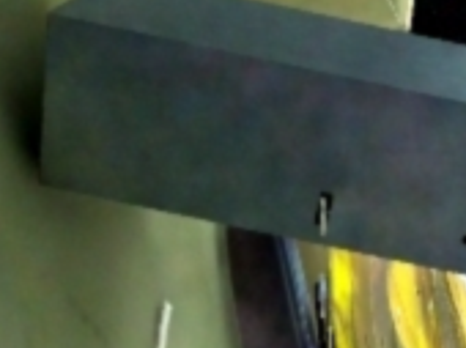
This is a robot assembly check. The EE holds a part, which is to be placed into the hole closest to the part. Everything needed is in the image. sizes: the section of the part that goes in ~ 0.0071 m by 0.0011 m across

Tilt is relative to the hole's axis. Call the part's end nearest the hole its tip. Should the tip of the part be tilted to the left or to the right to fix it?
The tip should be tilted to the right.

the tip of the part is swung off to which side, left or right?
left

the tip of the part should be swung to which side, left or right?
right

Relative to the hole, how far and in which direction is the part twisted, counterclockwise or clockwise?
It's twisted 12° counterclockwise.

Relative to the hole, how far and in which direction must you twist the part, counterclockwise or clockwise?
Twist it 12° clockwise.
